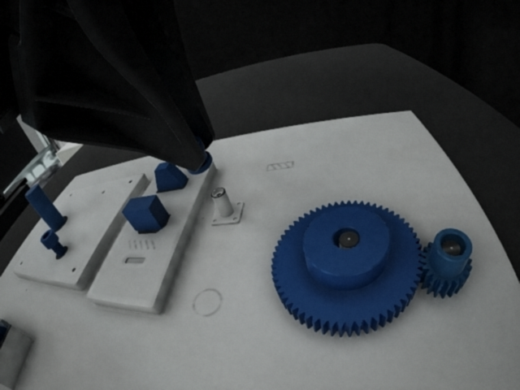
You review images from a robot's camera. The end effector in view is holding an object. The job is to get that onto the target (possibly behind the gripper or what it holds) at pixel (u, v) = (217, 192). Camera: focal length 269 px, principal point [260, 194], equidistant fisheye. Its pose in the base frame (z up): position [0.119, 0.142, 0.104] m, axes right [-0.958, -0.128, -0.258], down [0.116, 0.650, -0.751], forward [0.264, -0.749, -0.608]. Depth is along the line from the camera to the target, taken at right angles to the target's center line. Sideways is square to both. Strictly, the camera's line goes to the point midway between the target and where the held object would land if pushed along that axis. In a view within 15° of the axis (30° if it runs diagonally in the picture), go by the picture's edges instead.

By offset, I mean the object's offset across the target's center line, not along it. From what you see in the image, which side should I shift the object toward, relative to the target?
The right

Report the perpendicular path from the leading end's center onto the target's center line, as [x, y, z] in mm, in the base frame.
[-2.8, 0.1, 0.0]

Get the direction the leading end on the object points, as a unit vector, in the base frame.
[0.01, -0.22, -0.98]

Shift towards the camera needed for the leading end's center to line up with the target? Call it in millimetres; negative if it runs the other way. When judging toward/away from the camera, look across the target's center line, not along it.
1.5

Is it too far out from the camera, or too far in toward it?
Too far out from the camera, 1.5 mm.

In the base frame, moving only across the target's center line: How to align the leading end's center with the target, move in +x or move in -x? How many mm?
-x, 2.8 mm

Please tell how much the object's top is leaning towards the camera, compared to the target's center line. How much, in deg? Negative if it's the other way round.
11

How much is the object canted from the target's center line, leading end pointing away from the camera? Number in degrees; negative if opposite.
11
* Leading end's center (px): [200, 164]
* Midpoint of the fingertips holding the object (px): [206, 152]
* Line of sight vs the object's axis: 52°
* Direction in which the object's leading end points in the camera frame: [0.27, 0.59, 0.76]
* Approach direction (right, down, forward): [0.26, 0.75, 0.61]
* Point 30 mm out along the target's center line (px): [196, 145]
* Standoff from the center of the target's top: 19.0 mm
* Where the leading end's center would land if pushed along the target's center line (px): [213, 192]
